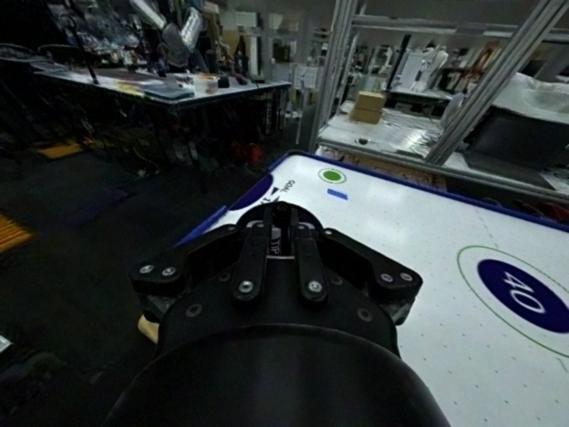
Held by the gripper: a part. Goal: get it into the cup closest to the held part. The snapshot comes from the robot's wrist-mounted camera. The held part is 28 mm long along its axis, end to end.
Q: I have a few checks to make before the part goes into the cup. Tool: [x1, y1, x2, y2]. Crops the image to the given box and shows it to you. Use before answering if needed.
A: [190, 160, 350, 320]
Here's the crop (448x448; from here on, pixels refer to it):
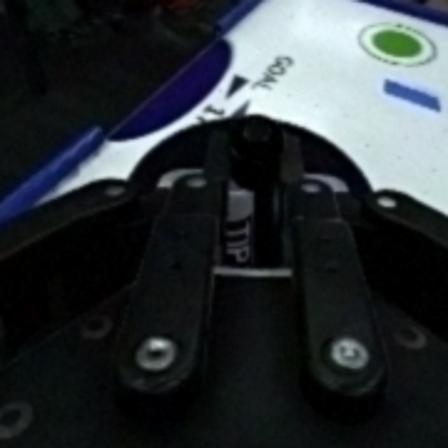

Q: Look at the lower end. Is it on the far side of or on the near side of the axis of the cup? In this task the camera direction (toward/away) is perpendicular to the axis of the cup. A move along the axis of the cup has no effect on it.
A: far side

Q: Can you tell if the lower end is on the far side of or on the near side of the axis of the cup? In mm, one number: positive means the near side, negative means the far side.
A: -8.6

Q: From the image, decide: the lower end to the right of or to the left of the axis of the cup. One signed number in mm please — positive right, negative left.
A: -0.7

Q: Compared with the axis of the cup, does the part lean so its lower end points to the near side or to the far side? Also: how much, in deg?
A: 18 deg to the far side

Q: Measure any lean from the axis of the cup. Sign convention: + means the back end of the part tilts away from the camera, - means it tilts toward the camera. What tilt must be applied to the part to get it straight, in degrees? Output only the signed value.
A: +18

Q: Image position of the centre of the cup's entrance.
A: [252, 199]

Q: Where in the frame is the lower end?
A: [252, 171]

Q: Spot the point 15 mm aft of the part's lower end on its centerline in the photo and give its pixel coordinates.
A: [254, 151]

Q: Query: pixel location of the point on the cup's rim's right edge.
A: [374, 210]

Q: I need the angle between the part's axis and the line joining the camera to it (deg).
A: 25

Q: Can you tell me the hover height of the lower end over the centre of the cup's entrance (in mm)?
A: 4.9

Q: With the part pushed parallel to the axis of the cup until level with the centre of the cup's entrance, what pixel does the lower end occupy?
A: [251, 180]

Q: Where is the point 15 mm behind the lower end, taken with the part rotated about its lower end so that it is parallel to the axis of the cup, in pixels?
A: [255, 139]
